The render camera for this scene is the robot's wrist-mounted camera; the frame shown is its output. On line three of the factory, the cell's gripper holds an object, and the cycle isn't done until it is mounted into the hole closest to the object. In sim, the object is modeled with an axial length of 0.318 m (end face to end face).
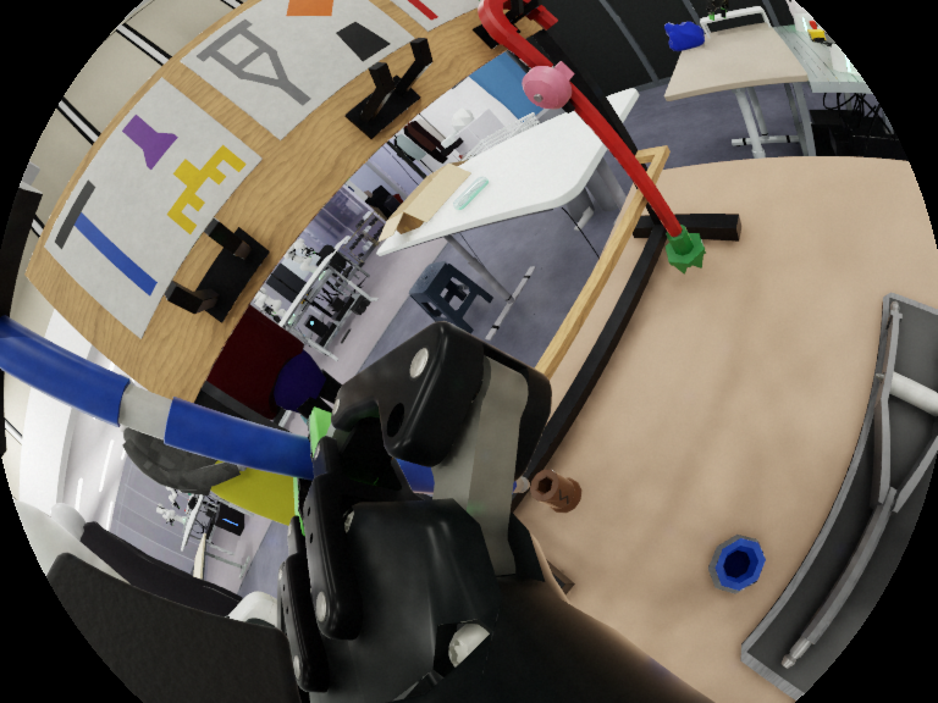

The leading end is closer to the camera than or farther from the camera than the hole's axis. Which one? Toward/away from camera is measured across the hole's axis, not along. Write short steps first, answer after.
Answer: Leading end at (525, 484), hole at (543, 484)
Gap along the axis ≈ 36.0 mm
Pushed straight in, it lands at (548, 495)
Its miss has a component of 9.7 px closer to the camera
Scale that way ≈ 0.99 px/mm
Offset = 9.7 / 0.99 = 9.8 mm
Answer: closer

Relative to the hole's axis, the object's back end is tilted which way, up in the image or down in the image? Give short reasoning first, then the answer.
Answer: Leading end at (525, 484)
50 mm back along its center line: (482, 482)
If it were straight, that would be at (482, 463)
The difference has a component of 16.3 px down in the image
At about 1.59 px/mm, that's 16.3 / 1.59 = 10.3 mm
Its back end leans asin(10.3 / 50) = 12° that way, so its leading end points up in the image
Answer: down

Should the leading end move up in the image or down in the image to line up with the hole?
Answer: up

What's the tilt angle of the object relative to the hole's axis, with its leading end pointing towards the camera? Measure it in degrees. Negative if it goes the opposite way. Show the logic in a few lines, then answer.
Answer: Leading end at (525, 484)
50 mm back along its center line: (482, 482)
If it were straight, that would be at (482, 463)
The difference has a component of 7.6 px closer to the camera
At about 1.15 px/mm, that's 7.6 / 1.15 = 6.6 mm
Its back end leans asin(6.6 / 50) = 8° that way, so its leading end points farther from the camera
Answer: -8
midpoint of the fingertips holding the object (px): (326, 448)
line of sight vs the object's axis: 32°
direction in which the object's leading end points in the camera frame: [0.65, 0.34, 0.68]
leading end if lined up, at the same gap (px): (520, 472)
